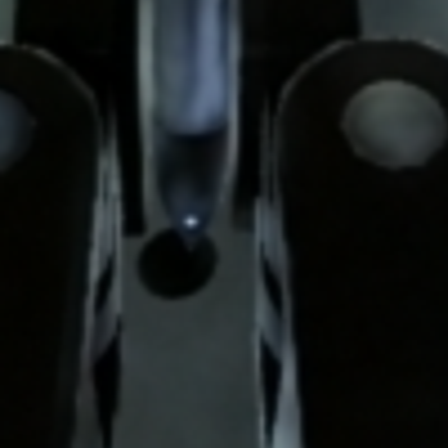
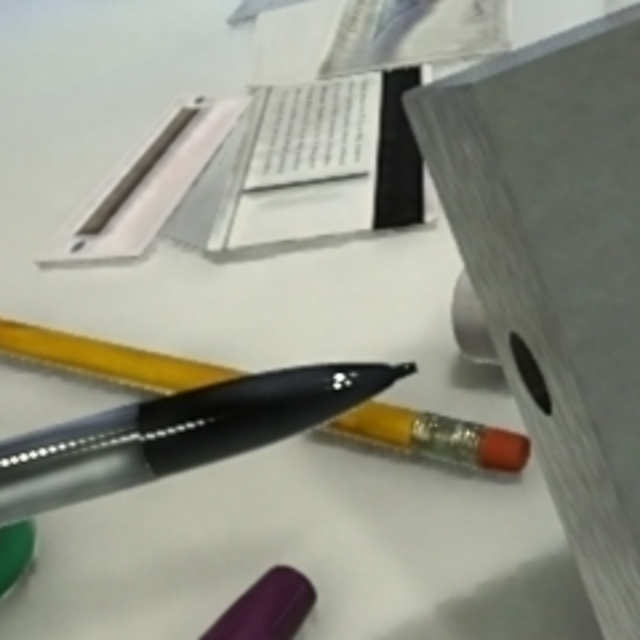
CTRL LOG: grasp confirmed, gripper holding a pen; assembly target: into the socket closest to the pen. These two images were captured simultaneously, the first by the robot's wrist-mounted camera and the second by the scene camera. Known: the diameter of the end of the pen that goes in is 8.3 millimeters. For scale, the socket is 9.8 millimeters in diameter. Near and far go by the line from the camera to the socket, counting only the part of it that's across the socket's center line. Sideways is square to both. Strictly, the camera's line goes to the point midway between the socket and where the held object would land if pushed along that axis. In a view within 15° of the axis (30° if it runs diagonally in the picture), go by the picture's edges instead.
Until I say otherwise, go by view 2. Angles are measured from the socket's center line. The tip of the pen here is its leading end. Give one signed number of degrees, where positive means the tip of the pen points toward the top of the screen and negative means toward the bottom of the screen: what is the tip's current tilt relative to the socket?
-9
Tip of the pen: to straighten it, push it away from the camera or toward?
Away
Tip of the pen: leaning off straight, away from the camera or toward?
Toward
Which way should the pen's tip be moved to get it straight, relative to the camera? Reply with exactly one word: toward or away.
away
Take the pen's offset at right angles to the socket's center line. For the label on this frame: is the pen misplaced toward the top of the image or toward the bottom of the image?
Top
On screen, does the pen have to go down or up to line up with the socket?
Down
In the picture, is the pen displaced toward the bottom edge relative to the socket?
No
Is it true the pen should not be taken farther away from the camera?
Yes
